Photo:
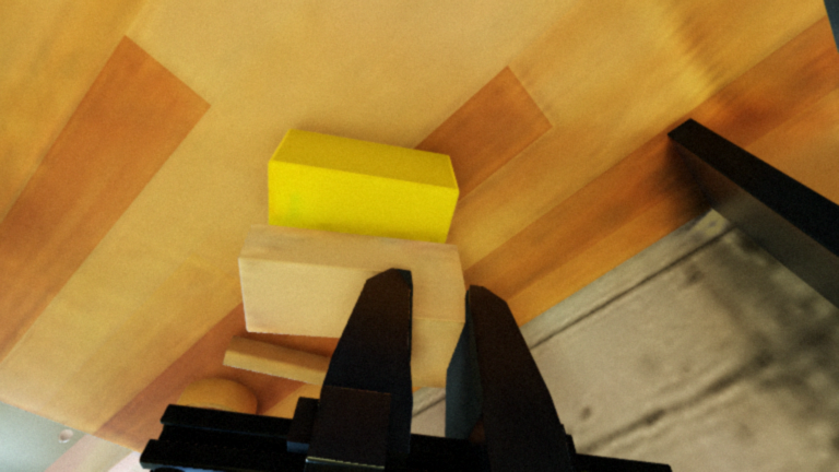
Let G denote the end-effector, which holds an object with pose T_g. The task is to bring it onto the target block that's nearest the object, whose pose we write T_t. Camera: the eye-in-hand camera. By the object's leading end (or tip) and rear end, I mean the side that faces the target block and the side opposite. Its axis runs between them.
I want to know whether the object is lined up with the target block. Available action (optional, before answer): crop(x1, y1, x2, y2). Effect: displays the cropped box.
crop(180, 60, 500, 380)
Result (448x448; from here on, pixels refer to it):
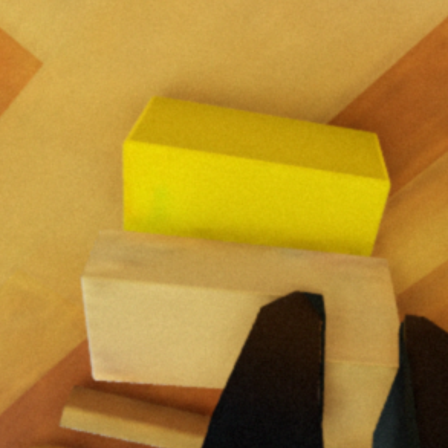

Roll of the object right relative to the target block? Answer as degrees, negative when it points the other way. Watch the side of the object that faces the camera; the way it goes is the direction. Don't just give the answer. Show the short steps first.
Across its leading end, its midline runs from (105, 281) to (372, 306)
Matched to the target block, that would run from (105, 279) to (372, 308)
So it's rolled about 1° left
Answer: -1

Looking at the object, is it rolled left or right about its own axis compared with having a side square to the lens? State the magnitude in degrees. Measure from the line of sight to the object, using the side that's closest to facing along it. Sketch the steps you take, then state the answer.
Across its leading end, its midline runs from (105, 281) to (372, 306)
Square to the camera, that would run from (105, 282) to (373, 305)
So it's rolled about 1° right
Answer: Right, 1°

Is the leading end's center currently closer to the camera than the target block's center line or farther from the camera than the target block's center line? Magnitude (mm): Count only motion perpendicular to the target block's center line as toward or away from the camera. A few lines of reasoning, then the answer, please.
Leading end at (244, 294), target block at (254, 217)
Gap along the axis ≈ 18.4 mm
Pushed straight on, it lands at (250, 246)
Its miss has a component of 29.1 px farther from the camera
Scale that way ≈ 3.52 px/mm
Offset = 29.1 / 3.52 = 8.3 mm
Answer: Farther, 8.3 mm

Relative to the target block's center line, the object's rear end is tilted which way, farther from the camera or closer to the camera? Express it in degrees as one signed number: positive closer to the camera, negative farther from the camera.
-5

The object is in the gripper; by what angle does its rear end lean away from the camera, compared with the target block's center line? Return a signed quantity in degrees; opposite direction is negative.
5
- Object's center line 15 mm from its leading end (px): (238, 347)
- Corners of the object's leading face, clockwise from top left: (101, 226), (388, 257), (359, 348), (109, 328)
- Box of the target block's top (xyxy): [121, 139, 393, 282]
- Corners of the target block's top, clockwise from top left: (121, 139), (393, 182), (364, 282), (121, 250)
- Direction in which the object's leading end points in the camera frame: [-0.05, -0.63, 0.78]
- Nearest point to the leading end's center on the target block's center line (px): (248, 263)
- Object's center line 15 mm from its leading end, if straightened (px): (237, 342)
